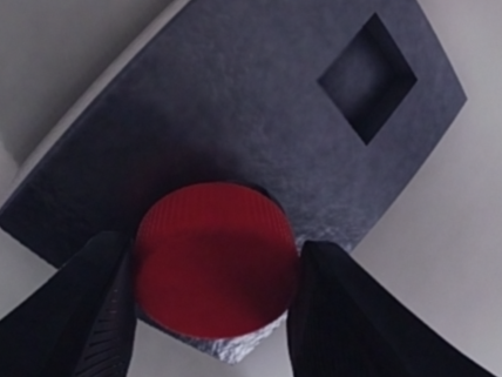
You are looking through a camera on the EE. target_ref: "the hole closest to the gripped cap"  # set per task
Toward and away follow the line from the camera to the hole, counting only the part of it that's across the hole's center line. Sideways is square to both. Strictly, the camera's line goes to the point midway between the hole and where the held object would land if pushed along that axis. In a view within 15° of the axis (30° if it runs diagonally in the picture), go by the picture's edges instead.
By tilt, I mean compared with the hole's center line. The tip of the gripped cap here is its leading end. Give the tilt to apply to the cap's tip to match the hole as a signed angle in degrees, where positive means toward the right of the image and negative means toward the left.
-17°
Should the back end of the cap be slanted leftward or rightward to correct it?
It should be slanted rightward.
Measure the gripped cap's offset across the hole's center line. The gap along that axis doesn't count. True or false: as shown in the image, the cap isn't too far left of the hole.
False
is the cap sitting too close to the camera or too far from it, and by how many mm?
too close to the camera, 4.9 mm
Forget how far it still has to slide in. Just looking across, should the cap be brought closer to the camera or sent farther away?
farther away
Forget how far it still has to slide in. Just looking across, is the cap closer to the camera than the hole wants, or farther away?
closer
